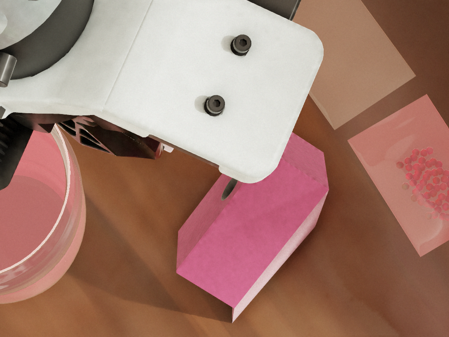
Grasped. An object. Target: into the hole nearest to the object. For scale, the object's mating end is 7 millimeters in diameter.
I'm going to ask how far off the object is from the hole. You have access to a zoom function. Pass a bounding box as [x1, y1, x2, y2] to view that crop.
[150, 110, 280, 240]
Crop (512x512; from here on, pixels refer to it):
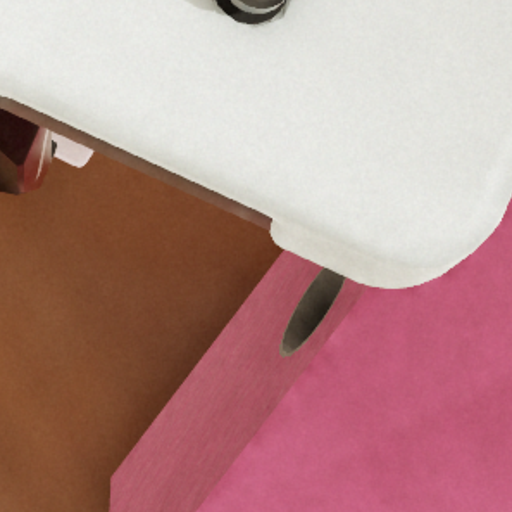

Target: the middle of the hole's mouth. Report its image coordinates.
(315, 302)

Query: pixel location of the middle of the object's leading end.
(97, 141)

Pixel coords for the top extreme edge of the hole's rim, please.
(347, 252)

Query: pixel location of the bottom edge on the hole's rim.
(284, 352)

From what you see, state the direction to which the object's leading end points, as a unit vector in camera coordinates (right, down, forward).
[0.87, 0.49, -0.01]

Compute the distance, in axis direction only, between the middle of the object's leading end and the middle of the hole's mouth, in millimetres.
25.1

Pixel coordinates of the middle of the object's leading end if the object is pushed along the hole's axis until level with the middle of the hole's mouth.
(315, 280)

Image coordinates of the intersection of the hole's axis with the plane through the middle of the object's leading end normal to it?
(96, 163)

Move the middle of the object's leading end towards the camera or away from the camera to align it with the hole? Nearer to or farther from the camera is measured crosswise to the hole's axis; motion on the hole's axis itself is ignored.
towards

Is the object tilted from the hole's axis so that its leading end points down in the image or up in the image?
up

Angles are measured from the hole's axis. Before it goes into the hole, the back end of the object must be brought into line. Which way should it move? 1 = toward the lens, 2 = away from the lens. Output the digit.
1

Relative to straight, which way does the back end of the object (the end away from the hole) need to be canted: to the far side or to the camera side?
Camera side

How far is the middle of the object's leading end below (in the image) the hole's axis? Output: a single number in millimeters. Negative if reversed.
-1.8

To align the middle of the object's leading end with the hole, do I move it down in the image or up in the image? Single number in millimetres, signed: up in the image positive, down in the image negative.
-1.8
